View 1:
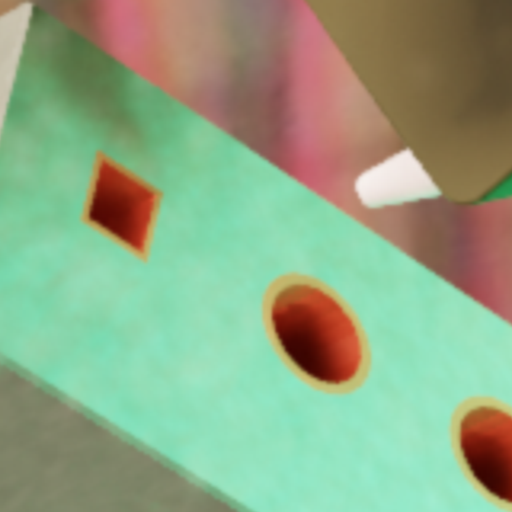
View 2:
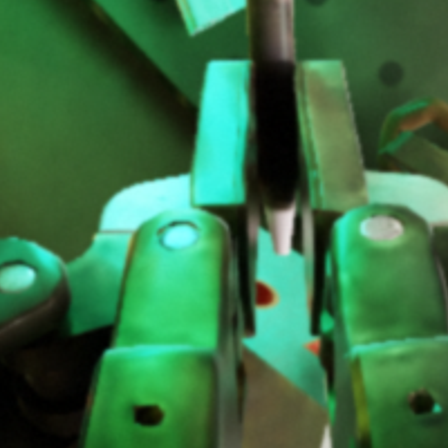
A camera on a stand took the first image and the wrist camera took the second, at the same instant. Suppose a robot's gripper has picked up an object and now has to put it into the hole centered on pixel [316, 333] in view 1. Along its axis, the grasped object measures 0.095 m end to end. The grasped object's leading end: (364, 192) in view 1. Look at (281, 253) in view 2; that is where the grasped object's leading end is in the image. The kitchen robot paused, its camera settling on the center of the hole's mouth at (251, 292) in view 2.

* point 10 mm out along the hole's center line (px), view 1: (409, 288)
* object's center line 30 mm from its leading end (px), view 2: (272, 71)
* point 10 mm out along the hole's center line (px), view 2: (260, 242)
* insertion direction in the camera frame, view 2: [-0.14, 0.86, 0.49]
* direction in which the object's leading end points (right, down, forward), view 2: [0.06, 0.91, 0.40]
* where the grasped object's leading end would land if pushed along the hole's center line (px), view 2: (269, 318)
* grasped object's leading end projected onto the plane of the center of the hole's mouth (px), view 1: (245, 252)
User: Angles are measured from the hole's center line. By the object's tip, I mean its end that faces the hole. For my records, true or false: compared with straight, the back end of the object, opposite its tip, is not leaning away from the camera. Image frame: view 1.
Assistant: False
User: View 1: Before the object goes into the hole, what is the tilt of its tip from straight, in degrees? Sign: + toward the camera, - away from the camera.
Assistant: +12°
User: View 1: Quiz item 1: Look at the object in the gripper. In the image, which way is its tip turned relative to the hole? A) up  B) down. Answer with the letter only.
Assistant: A
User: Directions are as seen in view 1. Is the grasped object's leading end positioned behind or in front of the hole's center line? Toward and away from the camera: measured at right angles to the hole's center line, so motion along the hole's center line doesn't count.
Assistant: in front
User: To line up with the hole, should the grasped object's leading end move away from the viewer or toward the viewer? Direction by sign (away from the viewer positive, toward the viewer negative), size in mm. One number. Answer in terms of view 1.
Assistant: 3.0
